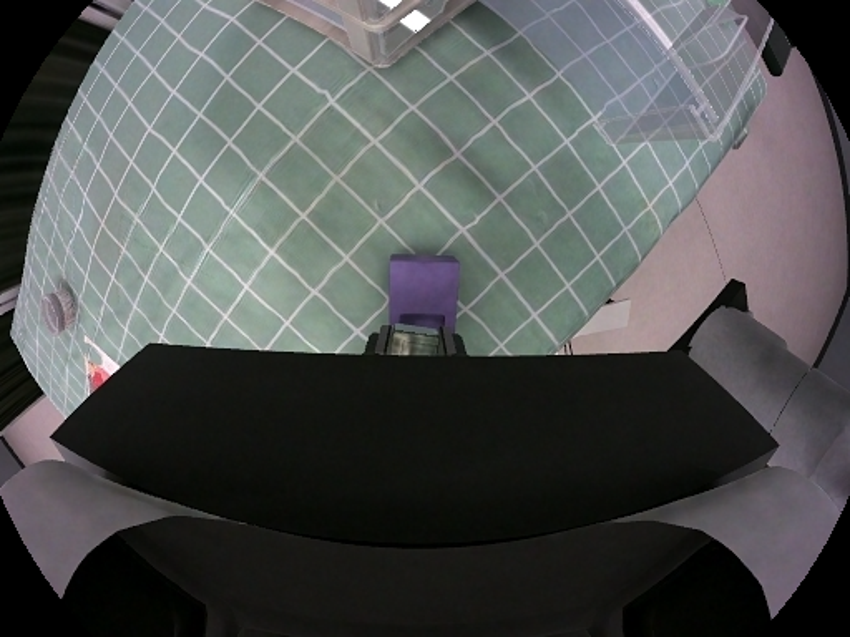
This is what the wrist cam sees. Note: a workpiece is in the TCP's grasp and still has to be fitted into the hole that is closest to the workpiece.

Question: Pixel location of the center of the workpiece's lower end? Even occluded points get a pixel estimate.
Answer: (413, 340)
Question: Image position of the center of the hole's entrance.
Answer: (421, 329)
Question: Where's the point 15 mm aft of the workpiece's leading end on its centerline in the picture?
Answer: (413, 347)
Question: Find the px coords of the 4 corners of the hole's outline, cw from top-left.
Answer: (399, 313), (445, 314), (443, 344), (399, 344)
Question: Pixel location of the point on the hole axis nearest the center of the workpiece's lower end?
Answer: (422, 336)
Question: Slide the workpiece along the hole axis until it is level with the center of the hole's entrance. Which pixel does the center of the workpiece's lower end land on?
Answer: (412, 334)
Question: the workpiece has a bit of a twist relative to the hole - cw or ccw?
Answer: cw
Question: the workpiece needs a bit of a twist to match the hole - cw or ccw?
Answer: ccw
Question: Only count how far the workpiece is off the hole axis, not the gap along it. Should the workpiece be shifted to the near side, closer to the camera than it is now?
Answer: Yes
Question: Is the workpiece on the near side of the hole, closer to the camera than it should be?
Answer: No
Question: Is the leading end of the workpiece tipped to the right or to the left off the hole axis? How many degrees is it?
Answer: left, 1°
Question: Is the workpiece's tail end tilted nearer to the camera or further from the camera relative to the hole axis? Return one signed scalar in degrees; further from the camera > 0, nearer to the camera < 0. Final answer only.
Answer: -7
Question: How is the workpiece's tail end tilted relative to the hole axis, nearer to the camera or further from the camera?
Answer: nearer
